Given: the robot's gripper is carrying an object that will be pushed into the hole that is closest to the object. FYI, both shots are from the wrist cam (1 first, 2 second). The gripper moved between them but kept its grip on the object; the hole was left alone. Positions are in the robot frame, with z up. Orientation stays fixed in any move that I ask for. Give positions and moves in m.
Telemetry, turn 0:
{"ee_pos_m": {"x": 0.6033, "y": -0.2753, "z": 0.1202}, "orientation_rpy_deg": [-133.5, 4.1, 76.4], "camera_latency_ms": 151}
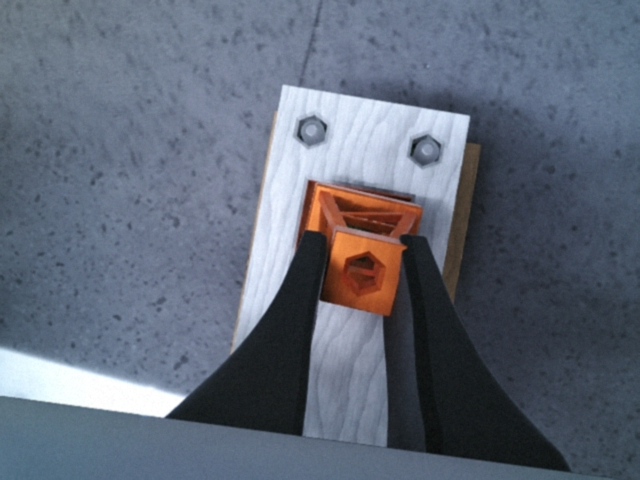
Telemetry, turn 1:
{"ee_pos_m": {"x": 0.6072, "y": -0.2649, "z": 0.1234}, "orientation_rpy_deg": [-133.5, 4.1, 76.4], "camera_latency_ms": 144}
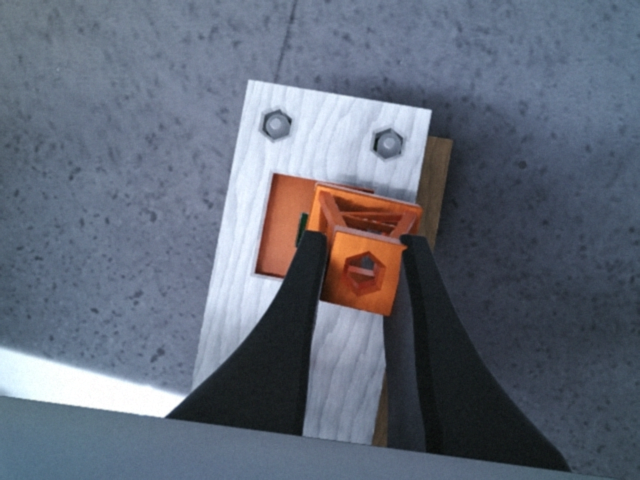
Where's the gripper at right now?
{"x": 0.6072, "y": -0.2649, "z": 0.1234}

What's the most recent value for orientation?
[-133.5, 4.1, 76.4]
